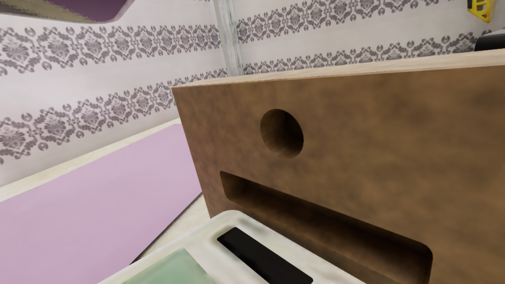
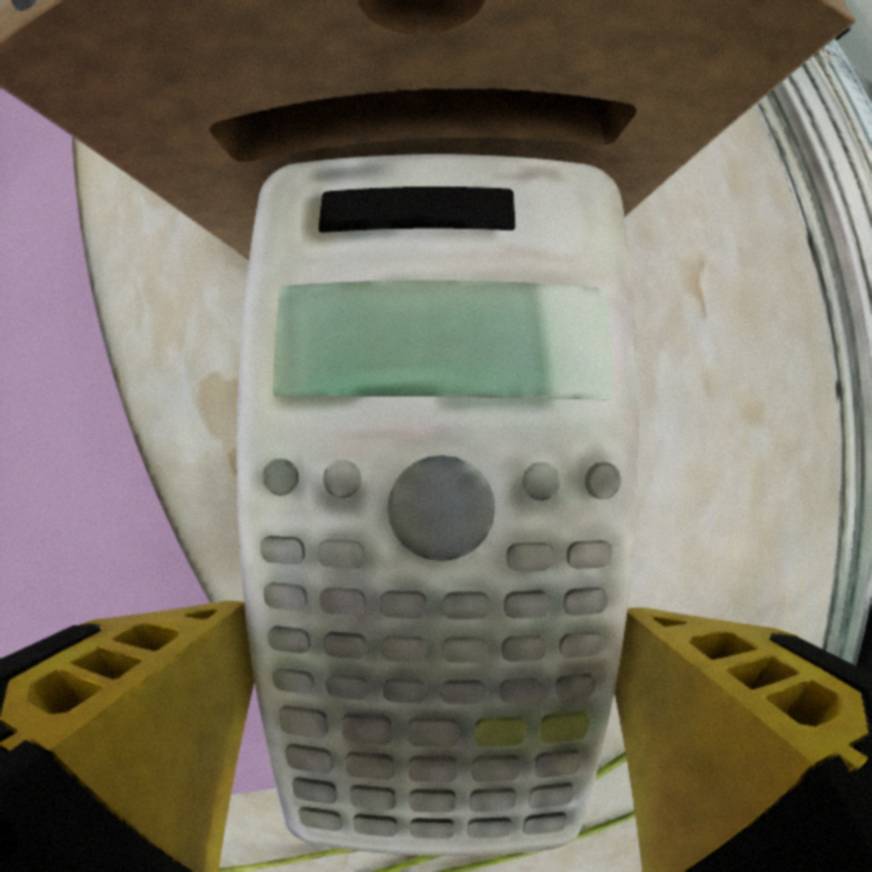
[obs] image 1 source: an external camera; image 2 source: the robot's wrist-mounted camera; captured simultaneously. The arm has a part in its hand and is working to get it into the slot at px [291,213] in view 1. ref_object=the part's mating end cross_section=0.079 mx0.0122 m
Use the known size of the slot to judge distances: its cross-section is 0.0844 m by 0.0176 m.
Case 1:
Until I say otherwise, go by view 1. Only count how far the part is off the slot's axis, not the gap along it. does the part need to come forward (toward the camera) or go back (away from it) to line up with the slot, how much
forward, 10.3 mm

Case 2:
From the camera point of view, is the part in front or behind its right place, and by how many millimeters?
Behind, 10.3 mm

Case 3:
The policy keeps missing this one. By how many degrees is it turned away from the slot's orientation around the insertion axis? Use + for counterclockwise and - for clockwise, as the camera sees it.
2°

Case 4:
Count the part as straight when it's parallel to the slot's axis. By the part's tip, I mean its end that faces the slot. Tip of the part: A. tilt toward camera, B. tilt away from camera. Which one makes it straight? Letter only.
A

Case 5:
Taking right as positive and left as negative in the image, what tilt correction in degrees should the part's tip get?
-6°

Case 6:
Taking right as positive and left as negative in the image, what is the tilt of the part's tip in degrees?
6°

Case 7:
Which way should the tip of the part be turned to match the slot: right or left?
Left

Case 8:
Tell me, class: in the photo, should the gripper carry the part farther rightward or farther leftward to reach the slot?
It should carry it farther leftward.

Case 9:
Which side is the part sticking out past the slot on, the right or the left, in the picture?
right

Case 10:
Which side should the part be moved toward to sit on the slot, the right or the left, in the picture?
left
